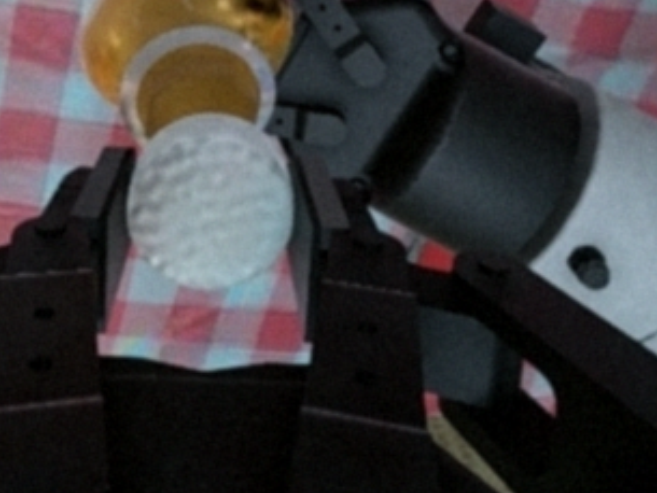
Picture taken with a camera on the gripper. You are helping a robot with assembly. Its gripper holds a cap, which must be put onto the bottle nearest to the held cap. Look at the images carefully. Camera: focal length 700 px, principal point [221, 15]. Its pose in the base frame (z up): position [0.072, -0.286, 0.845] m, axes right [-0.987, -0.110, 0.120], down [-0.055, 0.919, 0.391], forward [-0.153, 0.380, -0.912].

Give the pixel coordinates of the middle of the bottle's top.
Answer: [202, 120]
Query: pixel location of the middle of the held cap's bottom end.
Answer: [211, 188]
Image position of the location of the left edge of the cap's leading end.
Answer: [134, 200]
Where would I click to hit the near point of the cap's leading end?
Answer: [200, 113]
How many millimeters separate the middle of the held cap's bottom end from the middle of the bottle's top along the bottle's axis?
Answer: 23.2 mm
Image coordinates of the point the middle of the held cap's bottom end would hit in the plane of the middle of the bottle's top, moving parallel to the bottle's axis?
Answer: [201, 132]
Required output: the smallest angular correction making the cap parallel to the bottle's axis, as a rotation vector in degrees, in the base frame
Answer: [-13, -8, 0]
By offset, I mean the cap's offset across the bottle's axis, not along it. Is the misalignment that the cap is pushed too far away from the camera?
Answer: Yes
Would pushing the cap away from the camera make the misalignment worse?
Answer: Yes
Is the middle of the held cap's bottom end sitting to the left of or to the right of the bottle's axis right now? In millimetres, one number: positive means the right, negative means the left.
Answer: -0.7
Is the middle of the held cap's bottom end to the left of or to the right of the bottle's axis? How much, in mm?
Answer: Left, 0.7 mm
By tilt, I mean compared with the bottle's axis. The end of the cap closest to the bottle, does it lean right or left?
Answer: It leans right.
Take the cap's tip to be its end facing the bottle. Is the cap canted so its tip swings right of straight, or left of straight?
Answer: Right
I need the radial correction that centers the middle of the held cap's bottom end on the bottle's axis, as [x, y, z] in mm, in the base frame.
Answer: [0.2, -3.5, 0.0]
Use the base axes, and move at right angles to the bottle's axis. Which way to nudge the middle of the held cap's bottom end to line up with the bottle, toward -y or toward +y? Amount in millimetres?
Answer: -y, 3.5 mm
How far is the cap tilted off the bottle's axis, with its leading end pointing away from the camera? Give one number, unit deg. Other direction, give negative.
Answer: +14
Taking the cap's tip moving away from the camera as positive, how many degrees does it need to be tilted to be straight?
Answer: -14°
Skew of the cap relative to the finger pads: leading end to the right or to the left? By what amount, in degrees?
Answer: 0°
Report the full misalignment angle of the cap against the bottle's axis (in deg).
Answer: 15°
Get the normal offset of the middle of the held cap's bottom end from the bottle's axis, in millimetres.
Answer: 3.5 mm
